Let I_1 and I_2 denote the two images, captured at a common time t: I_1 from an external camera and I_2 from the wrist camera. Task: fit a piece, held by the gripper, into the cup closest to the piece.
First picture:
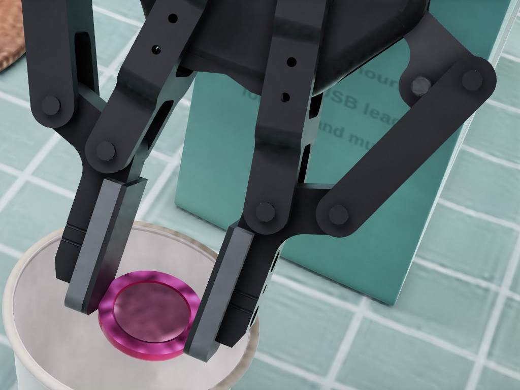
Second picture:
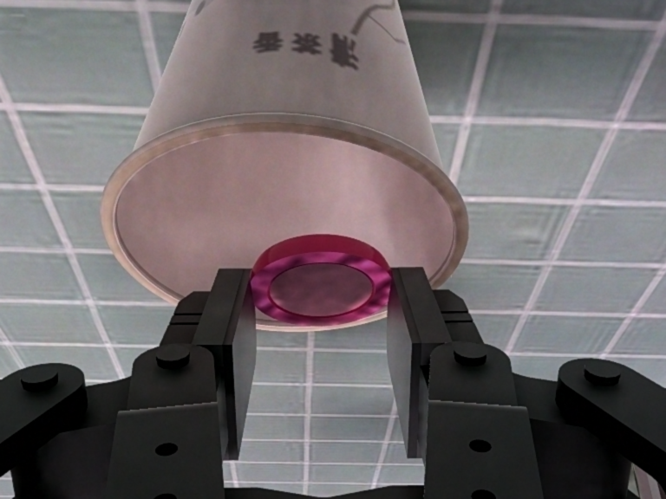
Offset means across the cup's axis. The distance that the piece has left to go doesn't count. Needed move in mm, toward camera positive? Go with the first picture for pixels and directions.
-7.2 mm
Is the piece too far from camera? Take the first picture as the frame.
No
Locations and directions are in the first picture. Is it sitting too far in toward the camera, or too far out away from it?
Too far in toward the camera
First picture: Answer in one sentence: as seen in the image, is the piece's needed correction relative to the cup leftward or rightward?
Its needed correction is leftward.
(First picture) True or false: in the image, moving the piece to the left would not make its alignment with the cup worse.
True
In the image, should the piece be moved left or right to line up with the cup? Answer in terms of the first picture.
Left
